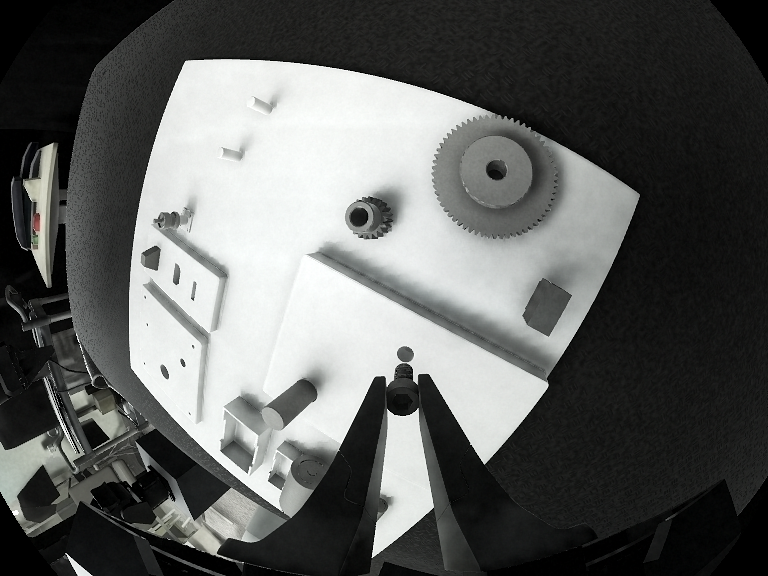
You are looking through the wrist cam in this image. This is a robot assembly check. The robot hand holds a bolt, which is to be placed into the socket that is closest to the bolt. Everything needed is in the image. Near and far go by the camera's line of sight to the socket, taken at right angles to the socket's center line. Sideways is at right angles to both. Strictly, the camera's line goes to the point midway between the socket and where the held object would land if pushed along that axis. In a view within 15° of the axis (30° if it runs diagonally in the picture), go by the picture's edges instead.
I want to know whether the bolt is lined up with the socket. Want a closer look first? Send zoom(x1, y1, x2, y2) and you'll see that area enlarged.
zoom(340, 310, 440, 410)
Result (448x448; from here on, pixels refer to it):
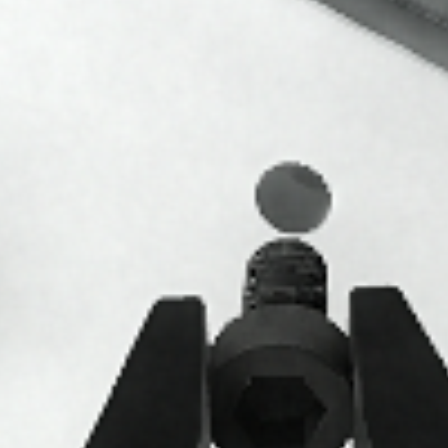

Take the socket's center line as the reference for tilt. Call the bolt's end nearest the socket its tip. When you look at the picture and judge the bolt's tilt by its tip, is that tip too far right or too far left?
The tip is too far left.

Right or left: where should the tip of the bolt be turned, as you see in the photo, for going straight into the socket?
right

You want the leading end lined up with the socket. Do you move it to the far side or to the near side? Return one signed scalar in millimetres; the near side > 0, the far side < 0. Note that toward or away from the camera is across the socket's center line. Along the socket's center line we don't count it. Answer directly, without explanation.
-3.5

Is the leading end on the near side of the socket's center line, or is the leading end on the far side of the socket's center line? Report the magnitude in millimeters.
Near side, 3.5 mm

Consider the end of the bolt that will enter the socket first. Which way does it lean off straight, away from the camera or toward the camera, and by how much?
Away from the camera, 8°

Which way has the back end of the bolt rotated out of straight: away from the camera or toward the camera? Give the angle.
Toward the camera, 8°
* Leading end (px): [286, 272]
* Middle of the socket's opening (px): [293, 198]
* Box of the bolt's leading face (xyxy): [245, 235, 327, 309]
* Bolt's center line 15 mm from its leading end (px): [283, 339]
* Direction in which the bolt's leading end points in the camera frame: [0.08, -0.14, 0.99]
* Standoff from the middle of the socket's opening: 22.4 mm
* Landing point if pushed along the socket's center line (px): [334, 191]
